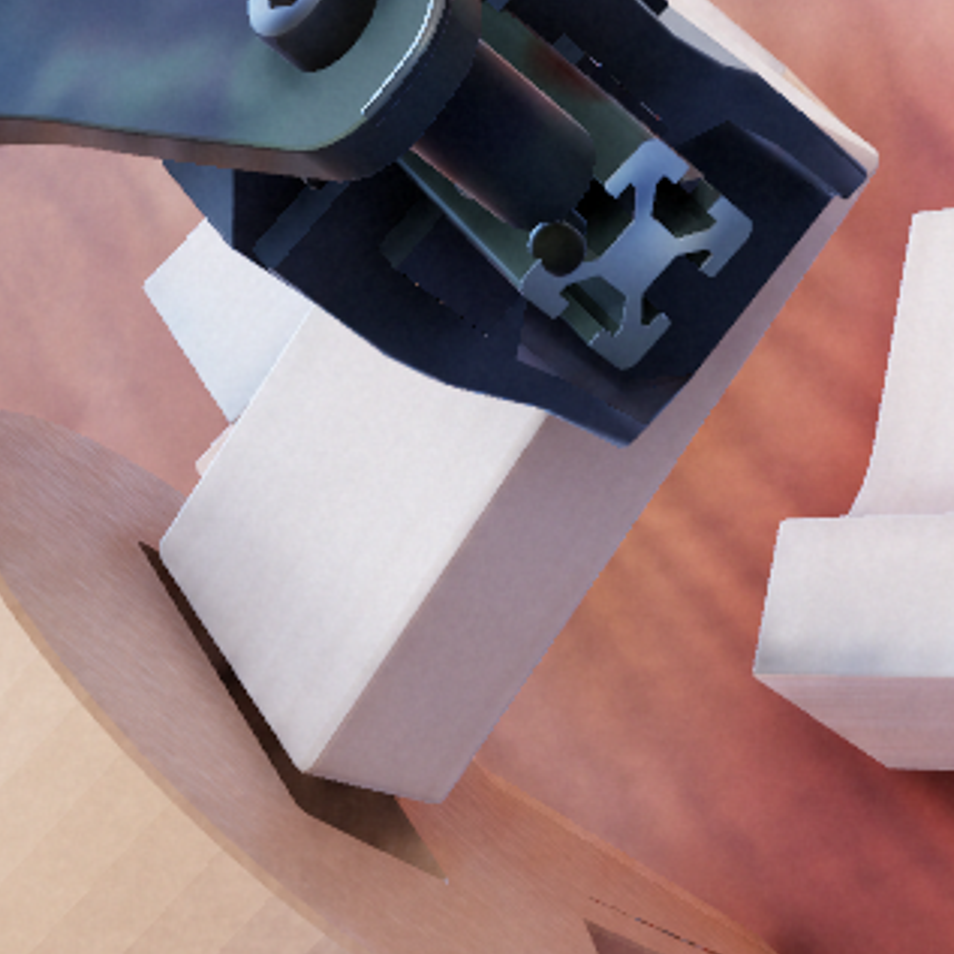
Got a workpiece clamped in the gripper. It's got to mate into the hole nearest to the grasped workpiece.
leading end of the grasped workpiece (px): [291, 677]
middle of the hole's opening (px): [288, 706]
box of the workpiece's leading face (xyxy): [150, 550, 441, 813]
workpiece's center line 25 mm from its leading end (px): [458, 425]
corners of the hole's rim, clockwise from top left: [134, 537], [279, 619], [452, 885], [299, 810]
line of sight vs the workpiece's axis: 69°
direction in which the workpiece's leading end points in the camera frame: [-0.53, 0.82, 0.20]
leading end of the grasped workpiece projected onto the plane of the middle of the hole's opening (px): [271, 698]

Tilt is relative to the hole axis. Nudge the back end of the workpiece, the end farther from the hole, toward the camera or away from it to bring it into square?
Away from it

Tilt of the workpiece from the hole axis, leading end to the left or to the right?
right

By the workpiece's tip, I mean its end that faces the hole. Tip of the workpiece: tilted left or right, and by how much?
Right by 9°

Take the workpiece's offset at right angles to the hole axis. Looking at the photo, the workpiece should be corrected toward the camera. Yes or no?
No

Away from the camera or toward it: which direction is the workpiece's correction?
Away from the camera.
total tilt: 11°
